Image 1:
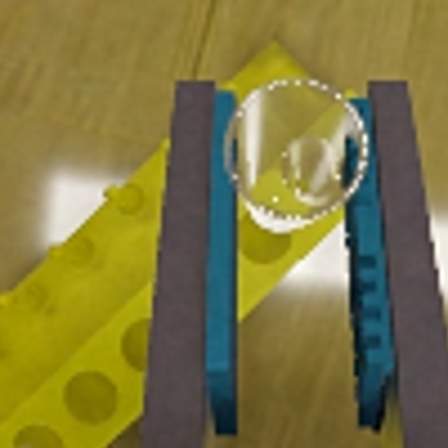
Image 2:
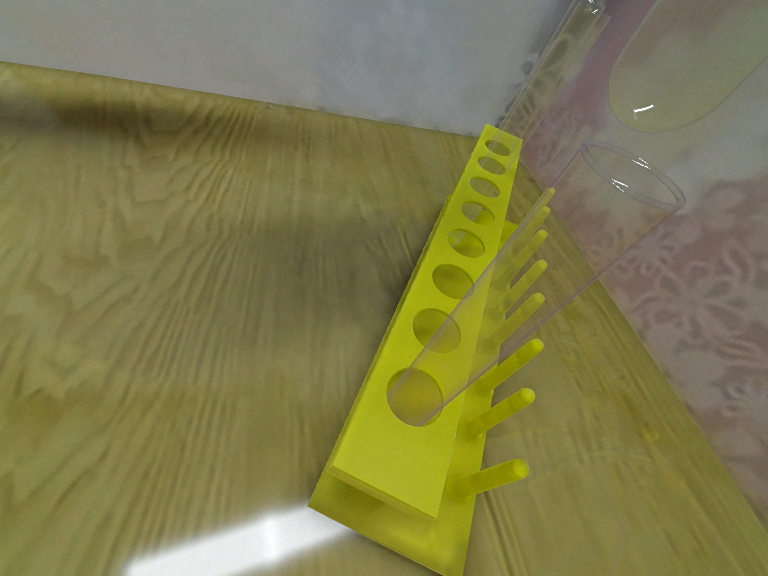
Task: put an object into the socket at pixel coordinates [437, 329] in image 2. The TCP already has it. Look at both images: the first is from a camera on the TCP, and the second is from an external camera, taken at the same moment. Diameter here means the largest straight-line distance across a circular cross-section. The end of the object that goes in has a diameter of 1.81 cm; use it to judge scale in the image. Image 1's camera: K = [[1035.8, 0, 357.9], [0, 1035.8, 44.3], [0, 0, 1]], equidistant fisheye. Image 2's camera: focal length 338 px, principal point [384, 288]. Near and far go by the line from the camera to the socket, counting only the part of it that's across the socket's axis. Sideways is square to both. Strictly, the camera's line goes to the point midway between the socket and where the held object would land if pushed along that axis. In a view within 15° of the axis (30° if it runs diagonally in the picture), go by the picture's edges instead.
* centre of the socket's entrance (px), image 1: [263, 235]
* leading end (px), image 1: [279, 200]
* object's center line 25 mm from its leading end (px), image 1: [280, 197]
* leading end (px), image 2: [628, 126]
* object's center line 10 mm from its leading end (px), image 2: [675, 68]
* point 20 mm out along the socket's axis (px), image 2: [456, 303]
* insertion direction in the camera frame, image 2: [-0.24, 0.60, 0.77]
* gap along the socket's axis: 96.5 mm
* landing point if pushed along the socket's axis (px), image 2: [439, 353]
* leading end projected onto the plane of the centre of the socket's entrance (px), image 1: [275, 209]
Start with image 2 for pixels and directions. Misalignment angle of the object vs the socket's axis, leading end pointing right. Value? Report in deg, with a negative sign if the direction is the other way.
-0.3
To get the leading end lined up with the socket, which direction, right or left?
left
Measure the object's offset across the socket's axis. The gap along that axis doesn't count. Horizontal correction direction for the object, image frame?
left
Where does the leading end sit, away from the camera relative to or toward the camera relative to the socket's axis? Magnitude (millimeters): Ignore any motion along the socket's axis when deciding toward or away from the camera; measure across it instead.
9.0 mm toward
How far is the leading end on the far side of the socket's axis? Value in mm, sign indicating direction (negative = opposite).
-9.0
